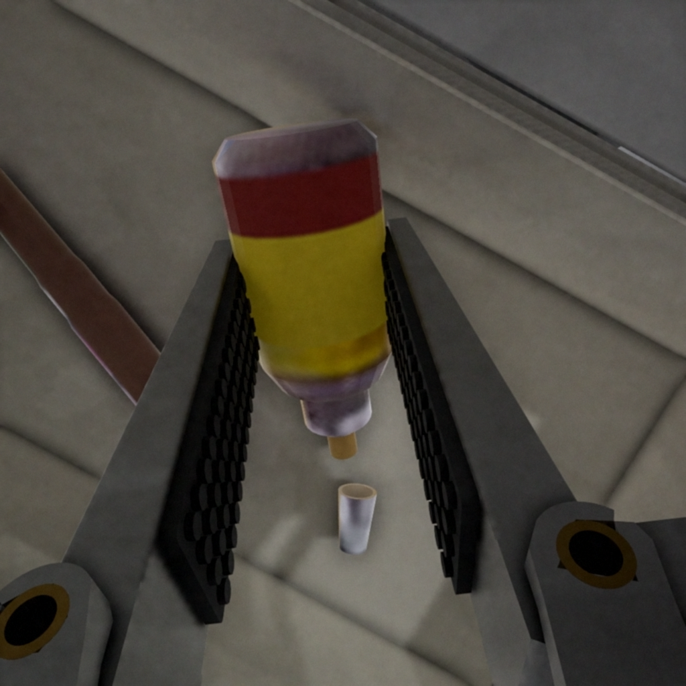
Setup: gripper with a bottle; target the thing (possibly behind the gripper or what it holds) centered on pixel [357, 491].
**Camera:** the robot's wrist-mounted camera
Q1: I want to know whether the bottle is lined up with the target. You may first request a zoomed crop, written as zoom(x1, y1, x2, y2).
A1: zoom(250, 320, 440, 510)
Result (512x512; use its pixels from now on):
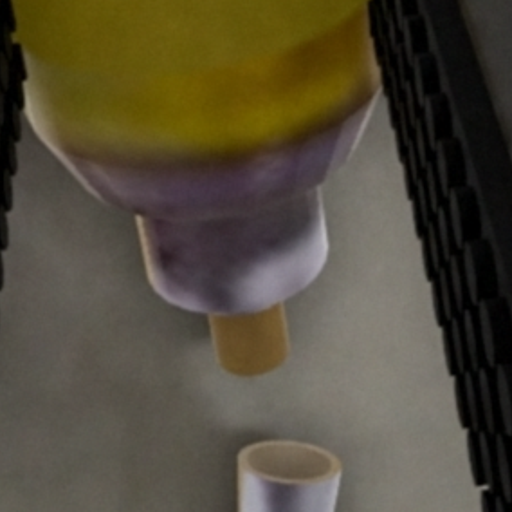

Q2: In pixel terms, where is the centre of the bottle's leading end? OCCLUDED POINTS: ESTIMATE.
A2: (252, 351)

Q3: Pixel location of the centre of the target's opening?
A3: (289, 461)

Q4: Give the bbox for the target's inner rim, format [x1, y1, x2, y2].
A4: [247, 444, 332, 480]

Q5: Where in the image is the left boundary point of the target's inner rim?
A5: (246, 457)

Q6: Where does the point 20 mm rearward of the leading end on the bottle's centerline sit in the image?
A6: (225, 183)

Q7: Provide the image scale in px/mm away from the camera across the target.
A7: 3.9

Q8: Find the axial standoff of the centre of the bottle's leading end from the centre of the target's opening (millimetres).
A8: 12

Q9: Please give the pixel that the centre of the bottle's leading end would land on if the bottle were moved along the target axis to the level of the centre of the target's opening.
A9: (243, 466)

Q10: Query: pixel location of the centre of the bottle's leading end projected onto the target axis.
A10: (299, 348)

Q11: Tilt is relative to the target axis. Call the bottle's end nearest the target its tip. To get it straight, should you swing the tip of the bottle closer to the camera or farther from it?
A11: closer

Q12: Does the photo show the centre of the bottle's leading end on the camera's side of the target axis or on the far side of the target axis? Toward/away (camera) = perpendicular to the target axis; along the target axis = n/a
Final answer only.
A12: Camera's side

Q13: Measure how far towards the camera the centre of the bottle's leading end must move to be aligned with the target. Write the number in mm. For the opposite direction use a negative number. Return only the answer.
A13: -2

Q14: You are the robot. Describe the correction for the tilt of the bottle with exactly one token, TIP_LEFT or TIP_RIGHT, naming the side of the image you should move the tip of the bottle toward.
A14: TIP_LEFT

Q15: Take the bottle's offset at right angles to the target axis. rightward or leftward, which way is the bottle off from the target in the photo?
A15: leftward

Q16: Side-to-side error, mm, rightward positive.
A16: -5 mm
